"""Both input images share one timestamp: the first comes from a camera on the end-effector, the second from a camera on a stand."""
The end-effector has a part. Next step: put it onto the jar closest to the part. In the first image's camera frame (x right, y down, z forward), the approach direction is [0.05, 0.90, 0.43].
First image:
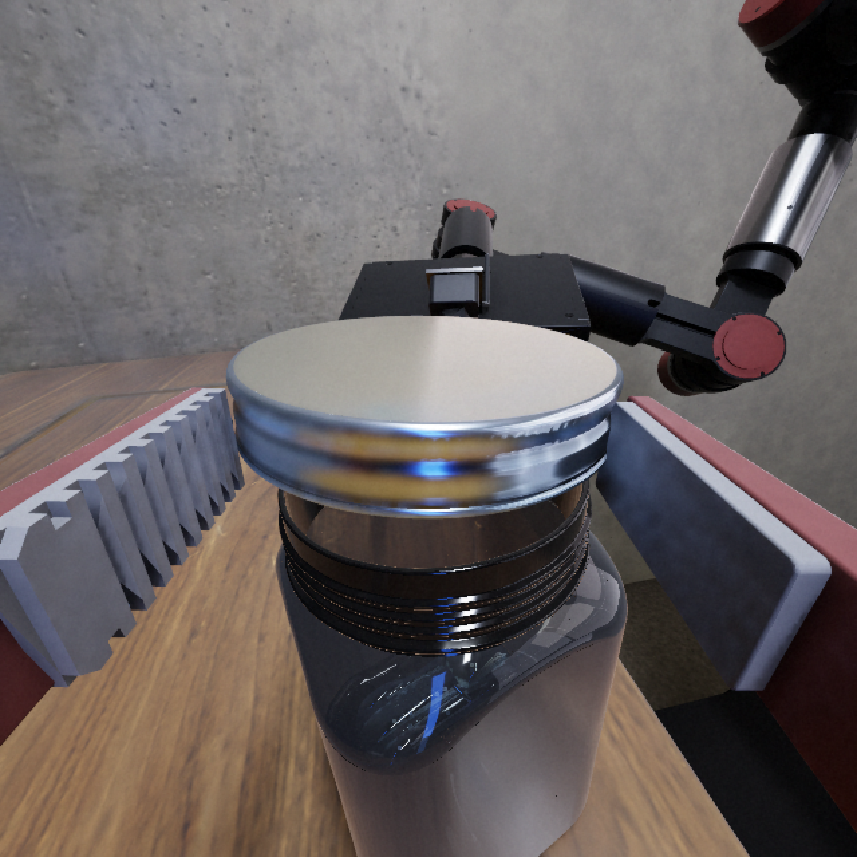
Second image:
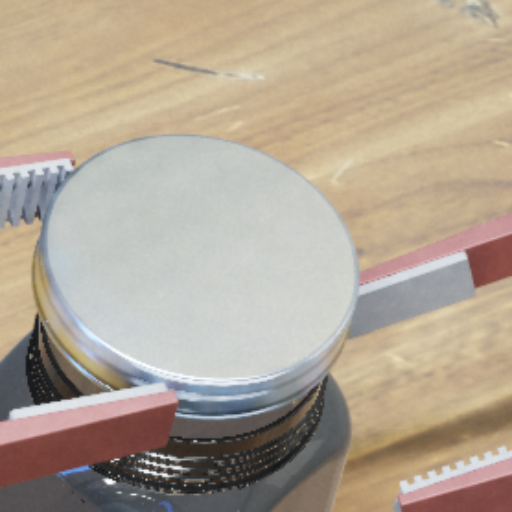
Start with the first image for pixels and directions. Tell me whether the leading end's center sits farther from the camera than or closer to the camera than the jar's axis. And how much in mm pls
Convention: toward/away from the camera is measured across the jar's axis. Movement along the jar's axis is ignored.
closer, 1 mm

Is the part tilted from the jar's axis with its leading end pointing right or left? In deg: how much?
left, 4 degrees

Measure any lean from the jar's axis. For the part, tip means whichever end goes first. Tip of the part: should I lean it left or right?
Right.

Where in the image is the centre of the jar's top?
x=431, y=461

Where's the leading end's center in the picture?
x=425, y=413

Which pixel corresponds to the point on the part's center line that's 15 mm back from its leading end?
x=426, y=351

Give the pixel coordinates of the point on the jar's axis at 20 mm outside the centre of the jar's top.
x=427, y=387

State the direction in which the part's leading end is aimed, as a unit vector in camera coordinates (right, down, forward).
[-0.01, 0.90, 0.43]

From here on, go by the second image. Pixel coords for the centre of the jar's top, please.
x=185, y=329

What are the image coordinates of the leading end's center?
x=189, y=292

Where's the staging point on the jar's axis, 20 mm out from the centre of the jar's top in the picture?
x=196, y=278

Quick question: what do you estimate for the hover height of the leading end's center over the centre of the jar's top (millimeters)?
14 mm

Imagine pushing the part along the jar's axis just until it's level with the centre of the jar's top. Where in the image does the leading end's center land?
x=182, y=328

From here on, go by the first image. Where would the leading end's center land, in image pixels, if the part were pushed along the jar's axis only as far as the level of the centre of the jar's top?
x=428, y=462
